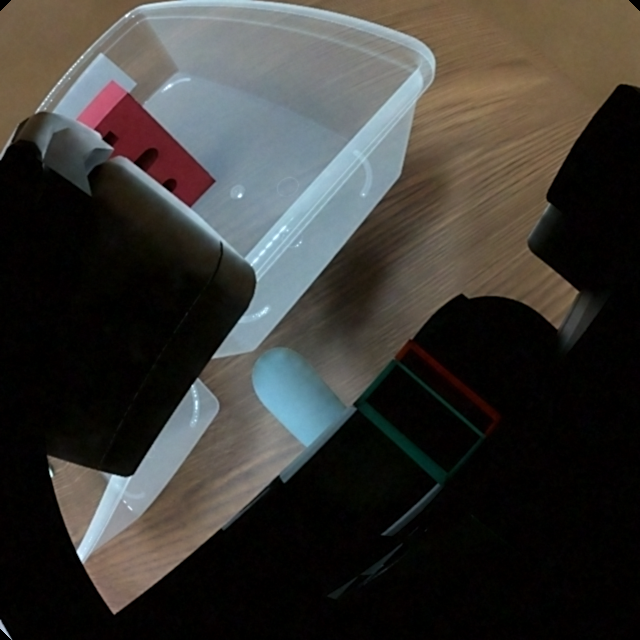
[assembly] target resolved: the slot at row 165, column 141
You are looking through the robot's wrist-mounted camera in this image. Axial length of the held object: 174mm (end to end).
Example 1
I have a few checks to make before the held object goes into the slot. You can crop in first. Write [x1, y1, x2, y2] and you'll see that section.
[70, 70, 440, 440]
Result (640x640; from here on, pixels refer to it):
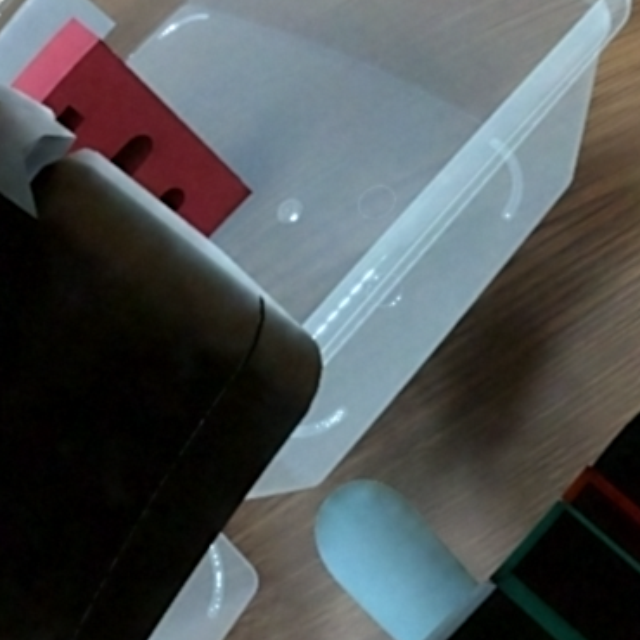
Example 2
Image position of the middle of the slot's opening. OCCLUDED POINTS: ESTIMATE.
(124, 164)
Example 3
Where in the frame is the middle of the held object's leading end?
(331, 494)
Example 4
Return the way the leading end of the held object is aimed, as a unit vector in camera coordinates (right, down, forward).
[-0.68, -0.68, 0.27]
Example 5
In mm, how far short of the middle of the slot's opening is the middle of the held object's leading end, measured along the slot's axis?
141 mm
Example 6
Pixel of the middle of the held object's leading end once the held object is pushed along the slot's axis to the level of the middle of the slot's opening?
(84, 173)
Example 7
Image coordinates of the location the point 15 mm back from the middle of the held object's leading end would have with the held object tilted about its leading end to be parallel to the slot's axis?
(378, 548)
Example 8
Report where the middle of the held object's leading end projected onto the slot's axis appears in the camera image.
(380, 462)
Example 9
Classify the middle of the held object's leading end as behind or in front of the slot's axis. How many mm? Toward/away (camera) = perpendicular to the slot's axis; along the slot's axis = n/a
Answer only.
In front, 8 mm
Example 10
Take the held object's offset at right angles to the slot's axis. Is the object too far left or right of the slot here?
left
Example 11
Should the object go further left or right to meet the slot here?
right
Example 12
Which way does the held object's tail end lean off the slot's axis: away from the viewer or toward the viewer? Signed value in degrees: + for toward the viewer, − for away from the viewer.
5
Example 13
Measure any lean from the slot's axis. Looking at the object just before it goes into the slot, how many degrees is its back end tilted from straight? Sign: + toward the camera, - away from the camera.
+5°
